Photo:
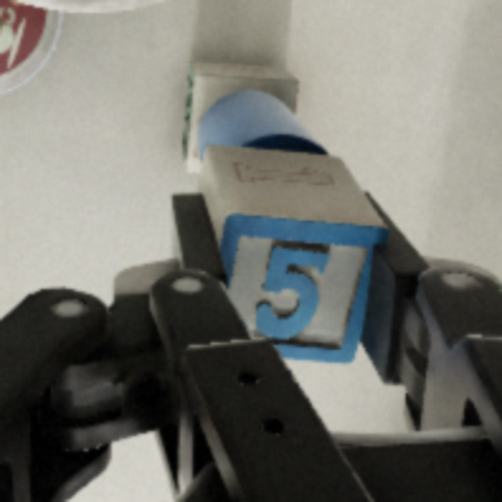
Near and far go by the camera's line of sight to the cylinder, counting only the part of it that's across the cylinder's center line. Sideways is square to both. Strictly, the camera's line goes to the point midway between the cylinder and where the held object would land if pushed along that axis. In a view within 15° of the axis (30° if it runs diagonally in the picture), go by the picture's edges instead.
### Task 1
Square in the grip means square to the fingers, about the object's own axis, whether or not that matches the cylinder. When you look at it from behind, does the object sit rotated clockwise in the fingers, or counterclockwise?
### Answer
clockwise
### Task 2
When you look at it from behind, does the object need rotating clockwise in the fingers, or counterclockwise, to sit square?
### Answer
counterclockwise
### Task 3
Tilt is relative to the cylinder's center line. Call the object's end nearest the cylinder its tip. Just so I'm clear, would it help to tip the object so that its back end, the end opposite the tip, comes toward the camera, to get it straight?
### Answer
Yes
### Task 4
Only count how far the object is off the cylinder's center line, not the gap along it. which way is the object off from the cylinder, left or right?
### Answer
left
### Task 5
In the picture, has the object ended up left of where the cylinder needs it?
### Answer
Yes
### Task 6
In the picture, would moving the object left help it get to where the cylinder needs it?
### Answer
No
